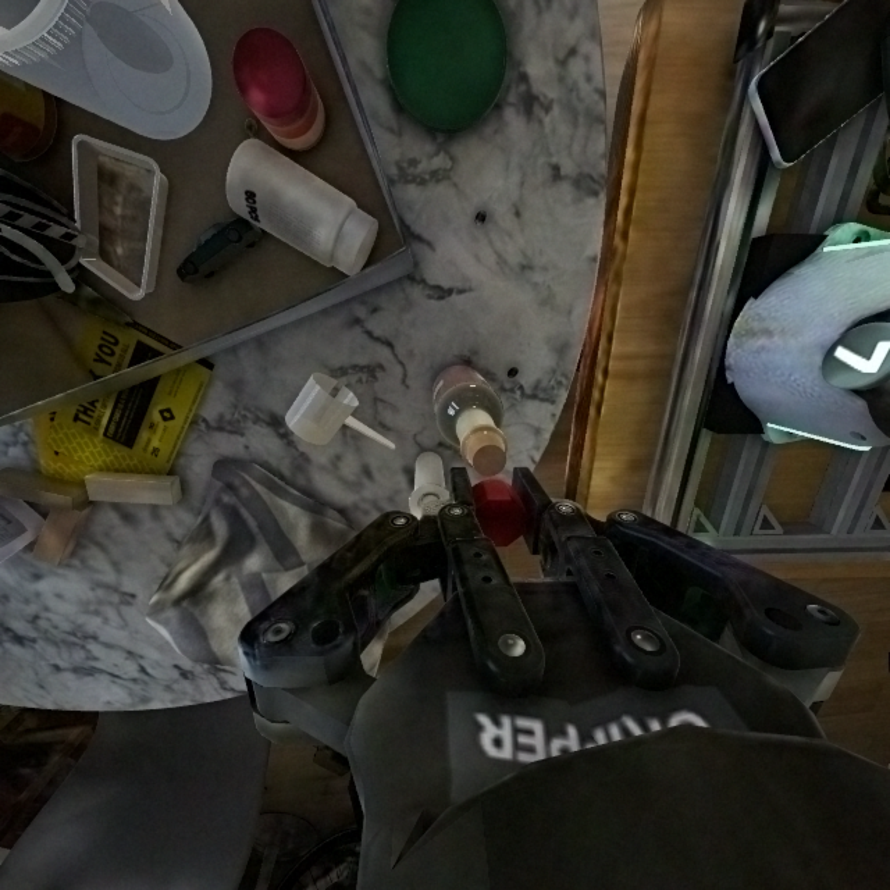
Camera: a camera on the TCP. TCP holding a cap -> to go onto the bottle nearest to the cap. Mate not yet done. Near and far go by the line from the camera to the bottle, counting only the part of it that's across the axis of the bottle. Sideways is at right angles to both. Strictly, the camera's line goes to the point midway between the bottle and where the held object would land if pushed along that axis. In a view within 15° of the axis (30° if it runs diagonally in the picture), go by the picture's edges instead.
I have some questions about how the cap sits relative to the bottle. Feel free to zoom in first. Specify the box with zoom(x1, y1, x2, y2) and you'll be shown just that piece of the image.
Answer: zoom(410, 420, 550, 560)
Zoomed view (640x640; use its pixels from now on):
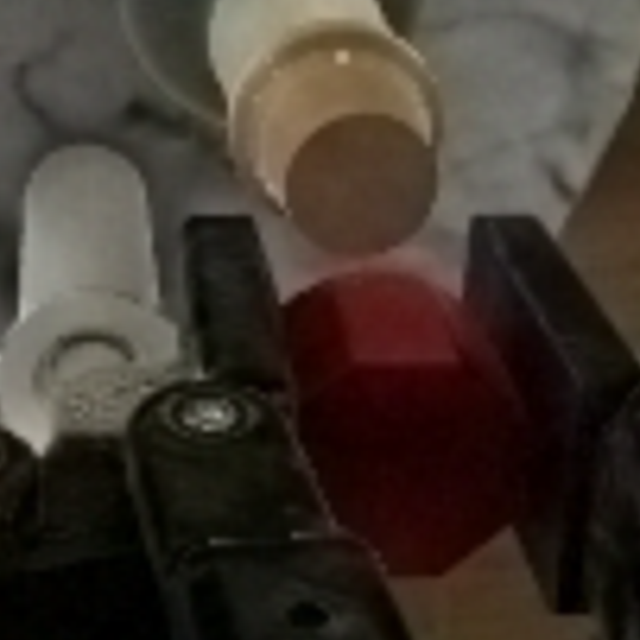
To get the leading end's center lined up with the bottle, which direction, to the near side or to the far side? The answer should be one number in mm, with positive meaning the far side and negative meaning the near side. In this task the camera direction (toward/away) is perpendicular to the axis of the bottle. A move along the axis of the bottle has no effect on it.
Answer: -3.2
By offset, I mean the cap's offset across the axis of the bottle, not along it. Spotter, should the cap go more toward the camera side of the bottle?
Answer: Yes
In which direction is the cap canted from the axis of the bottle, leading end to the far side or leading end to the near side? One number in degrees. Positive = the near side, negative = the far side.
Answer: +4.7
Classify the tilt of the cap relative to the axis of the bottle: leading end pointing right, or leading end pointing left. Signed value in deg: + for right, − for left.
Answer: +1.7
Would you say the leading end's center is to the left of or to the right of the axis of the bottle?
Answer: left
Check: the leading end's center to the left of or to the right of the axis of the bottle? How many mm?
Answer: left, 6.8 mm
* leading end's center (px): (367, 379)
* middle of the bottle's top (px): (361, 186)
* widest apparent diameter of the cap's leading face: 250 px
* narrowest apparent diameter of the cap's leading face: 209 px
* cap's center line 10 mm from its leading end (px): (387, 442)
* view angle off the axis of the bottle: 24.4 degrees
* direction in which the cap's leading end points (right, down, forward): [-0.06, -0.42, 0.91]
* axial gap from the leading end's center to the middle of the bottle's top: 34.4 mm
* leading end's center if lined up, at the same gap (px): (424, 325)
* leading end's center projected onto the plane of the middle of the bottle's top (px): (315, 232)
